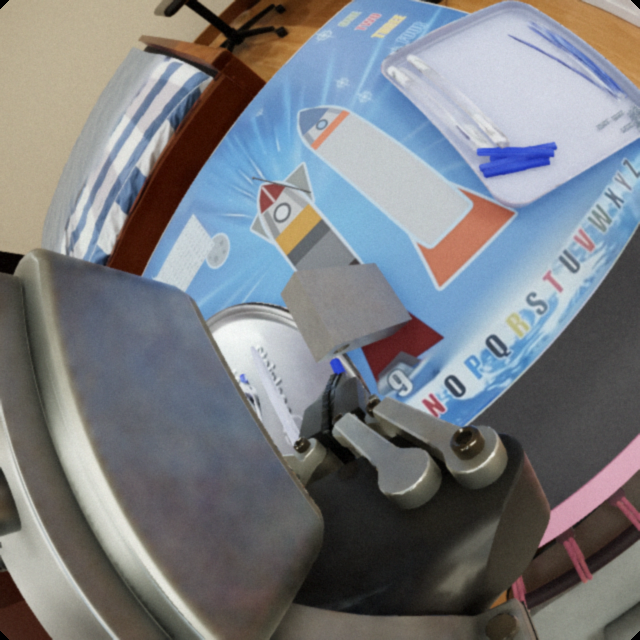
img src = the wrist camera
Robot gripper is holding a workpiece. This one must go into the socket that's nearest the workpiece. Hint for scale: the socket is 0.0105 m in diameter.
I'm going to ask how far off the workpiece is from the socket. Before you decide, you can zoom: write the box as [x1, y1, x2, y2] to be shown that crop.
[290, 310, 390, 410]
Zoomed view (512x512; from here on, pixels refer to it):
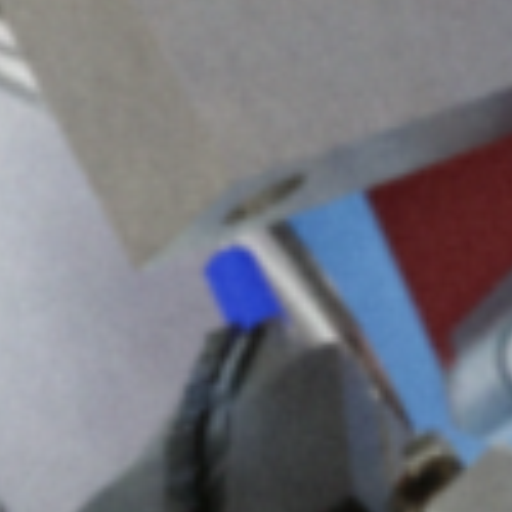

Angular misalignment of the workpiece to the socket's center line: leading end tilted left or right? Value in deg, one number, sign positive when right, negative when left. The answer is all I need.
2

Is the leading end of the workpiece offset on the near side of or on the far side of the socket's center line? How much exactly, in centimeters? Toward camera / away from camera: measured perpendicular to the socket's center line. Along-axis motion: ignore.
Can't tell exactly from this view: somewhere between 1.0 cm to the near side and 0.2 cm to the far side. A closer look or another angle would help.

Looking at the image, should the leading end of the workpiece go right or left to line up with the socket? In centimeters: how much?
0.7 cm right

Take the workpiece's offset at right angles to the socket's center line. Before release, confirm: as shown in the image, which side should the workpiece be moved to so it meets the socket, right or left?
Right

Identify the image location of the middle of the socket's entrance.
(264, 200)

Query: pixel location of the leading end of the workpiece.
(224, 255)

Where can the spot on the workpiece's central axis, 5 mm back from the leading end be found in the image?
(243, 293)

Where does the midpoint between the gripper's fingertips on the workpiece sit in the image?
(272, 341)

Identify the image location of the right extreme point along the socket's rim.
(306, 176)

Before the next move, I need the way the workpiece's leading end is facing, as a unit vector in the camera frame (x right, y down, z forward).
[-0.38, -0.75, 0.53]

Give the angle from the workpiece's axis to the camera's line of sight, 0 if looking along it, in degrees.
66

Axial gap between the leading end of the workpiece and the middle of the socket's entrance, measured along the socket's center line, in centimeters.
0.4 cm

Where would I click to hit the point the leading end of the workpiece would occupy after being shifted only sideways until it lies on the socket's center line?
(280, 229)

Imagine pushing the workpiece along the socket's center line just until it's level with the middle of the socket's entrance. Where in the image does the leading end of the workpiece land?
(208, 226)
